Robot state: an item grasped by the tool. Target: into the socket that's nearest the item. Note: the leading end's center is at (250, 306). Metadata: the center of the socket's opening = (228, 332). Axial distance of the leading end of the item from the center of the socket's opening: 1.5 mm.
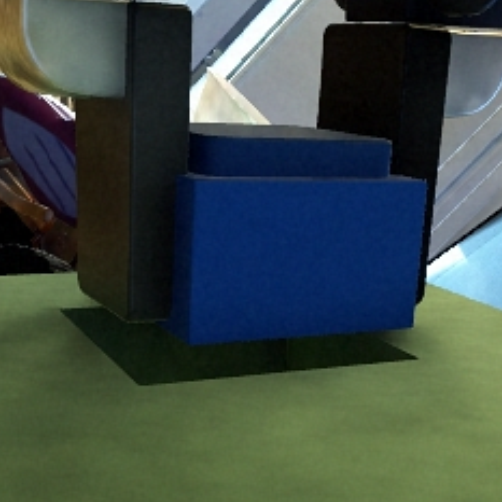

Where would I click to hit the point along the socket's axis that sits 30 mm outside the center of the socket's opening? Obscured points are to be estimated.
(236, 94)

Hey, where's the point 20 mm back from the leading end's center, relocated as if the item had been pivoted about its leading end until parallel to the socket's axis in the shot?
(256, 159)

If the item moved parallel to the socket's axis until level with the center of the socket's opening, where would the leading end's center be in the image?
(250, 317)

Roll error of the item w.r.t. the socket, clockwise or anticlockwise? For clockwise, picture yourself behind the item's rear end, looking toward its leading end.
Anticlockwise

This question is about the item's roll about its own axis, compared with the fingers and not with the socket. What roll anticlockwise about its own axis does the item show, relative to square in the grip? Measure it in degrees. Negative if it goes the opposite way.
0

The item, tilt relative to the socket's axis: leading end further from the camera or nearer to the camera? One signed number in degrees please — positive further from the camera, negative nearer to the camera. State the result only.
0

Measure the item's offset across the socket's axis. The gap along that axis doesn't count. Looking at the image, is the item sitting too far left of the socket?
No

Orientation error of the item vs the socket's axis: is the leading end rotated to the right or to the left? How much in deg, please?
Left, 1 degree

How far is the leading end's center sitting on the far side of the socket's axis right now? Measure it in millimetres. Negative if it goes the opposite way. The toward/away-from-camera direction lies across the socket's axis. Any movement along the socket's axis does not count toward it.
8.6

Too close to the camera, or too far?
Too far.

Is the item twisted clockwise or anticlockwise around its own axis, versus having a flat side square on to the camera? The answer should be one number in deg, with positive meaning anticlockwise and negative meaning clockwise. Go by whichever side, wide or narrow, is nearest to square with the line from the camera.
27

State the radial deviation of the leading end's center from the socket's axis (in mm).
9.0 mm
